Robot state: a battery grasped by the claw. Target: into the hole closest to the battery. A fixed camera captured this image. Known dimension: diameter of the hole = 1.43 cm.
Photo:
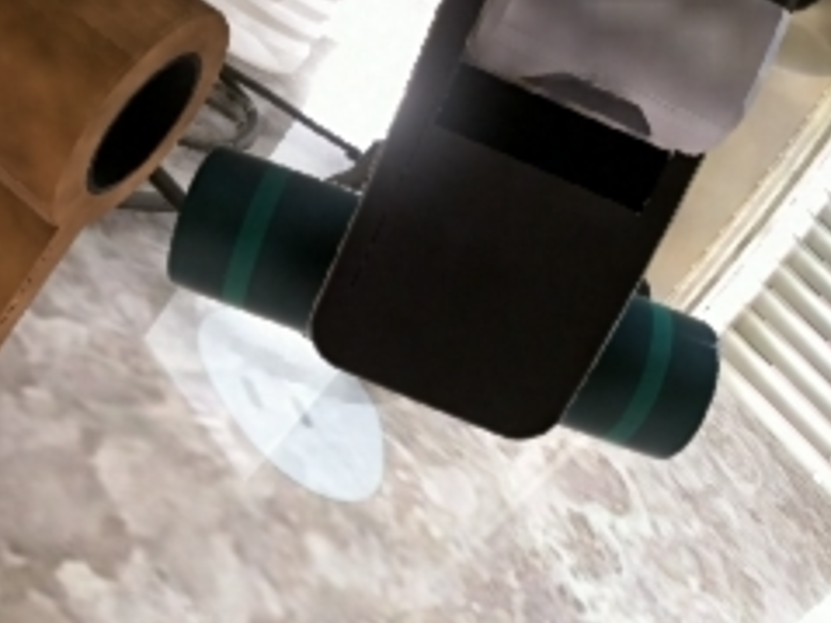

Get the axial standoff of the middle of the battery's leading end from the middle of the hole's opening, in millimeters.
7.9
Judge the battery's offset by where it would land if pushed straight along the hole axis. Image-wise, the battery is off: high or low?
Low
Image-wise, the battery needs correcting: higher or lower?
Higher
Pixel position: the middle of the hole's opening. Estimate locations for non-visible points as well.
[145, 125]
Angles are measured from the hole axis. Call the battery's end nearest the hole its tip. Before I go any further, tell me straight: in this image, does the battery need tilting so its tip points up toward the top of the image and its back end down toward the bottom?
Yes
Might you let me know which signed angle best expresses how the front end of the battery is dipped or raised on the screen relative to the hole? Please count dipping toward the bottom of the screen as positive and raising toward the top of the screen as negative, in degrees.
+18°
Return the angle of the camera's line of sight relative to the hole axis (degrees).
72
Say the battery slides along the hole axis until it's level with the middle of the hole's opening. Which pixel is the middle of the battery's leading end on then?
[125, 160]
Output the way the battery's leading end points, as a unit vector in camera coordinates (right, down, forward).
[-0.93, -0.34, 0.14]
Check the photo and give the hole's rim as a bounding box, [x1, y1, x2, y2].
[91, 60, 196, 187]
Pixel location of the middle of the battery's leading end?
[190, 212]
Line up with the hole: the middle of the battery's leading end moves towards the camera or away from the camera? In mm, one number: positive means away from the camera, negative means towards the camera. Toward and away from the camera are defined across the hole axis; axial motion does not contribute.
-1.8
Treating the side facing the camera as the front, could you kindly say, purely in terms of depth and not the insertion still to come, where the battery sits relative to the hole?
Behind it
